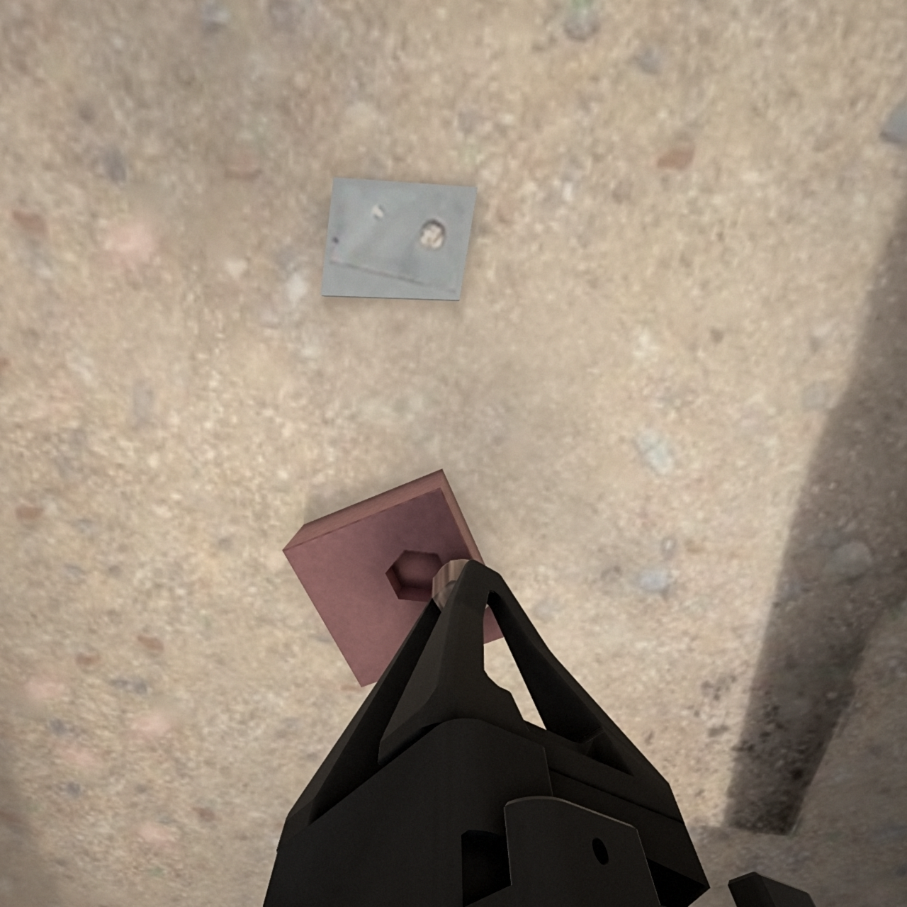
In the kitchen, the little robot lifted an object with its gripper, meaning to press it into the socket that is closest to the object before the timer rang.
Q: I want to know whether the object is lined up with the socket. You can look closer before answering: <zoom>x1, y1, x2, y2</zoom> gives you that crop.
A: <zoom>310, 440, 610, 740</zoom>
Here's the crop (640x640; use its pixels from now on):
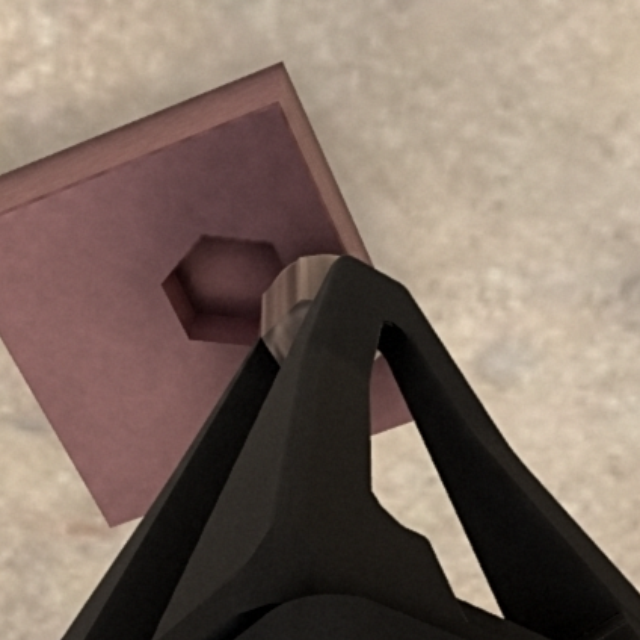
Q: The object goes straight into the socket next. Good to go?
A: Not yet. Tilt the object's tail end 3 degrees to the left and 15 degrees nearer to the camera, pivoting on its leading end. Shift the object 17.6 mm to the left and 8.9 mm further from the camera. Then guide it straight in.
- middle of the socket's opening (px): [229, 291]
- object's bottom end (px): [323, 292]
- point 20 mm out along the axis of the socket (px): [219, 354]
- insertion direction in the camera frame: [0.00, -0.25, 0.97]
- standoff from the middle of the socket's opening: 12.8 mm
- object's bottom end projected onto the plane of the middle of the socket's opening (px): [322, 256]
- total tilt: 15 degrees
